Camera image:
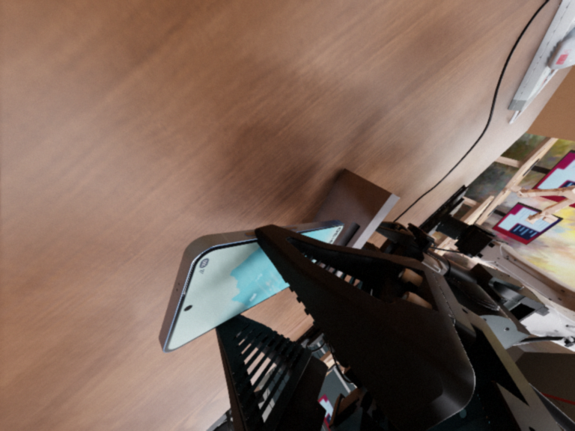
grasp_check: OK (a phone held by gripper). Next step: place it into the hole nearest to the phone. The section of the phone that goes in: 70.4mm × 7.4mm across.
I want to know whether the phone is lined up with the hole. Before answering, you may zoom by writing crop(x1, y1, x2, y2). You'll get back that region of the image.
crop(100, 81, 450, 431)
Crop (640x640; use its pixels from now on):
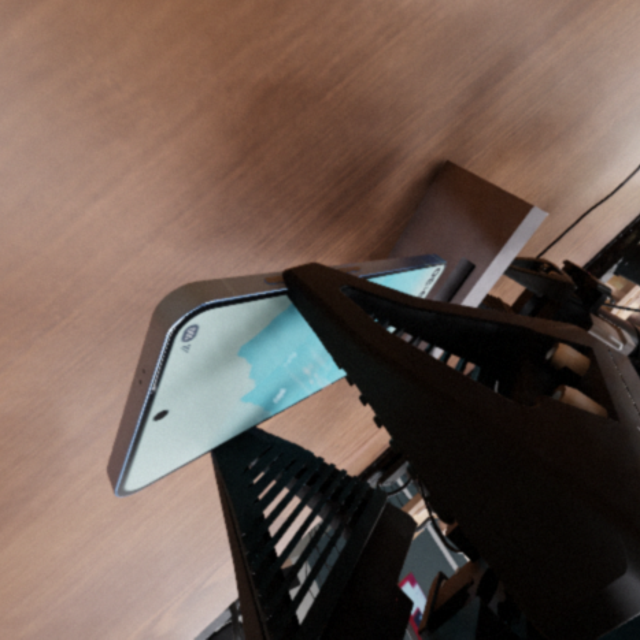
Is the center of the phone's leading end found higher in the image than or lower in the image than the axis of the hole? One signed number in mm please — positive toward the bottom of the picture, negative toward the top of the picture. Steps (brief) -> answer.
Leading end at x=412, y=306, hole at x=436, y=307
Gap along the axis ≈ 27.7 mm
Pushed straight in, it lands at x=437, y=305
Its miss has a component of 2.3 px toward the top of the picture
Scale that way ≈ 1.59 px/mm
Offset = 2.3 / 1.59 = 1.4 mm
Answer: -1.4
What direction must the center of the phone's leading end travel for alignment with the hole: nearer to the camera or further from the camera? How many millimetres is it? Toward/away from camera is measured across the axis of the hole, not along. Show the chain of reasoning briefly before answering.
Leading end at x=412, y=306, hole at x=436, y=307
Gap along the axis ≈ 27.7 mm
Pushed straight in, it lands at x=437, y=305
Its miss has a component of 1.4 px nearer to the camera
Scale that way ≈ 1.4 px/mm
Offset = 1.4 / 1.4 = 1.0 mm
Answer: further, 1.0 mm
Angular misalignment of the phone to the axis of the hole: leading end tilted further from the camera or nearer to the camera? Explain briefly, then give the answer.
Leading end at x=412, y=306
50 mm back along its center line: x=364, y=323
If it were straight, that would be at x=352, y=308
The difference has a component of 9.8 px nearer to the camera
At about 1.54 px/mm, that's 9.8 / 1.54 = 6.4 mm
Its tail end leans asin(6.4 / 50) = 7° that way, so its leading end points further from the camera
Answer: further
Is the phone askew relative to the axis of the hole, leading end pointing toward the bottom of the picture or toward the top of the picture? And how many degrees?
up, 8°
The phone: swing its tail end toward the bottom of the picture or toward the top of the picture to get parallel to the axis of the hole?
up
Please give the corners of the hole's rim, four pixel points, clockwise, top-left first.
x=463, y=256, x=476, y=266, x=412, y=354, x=402, y=342
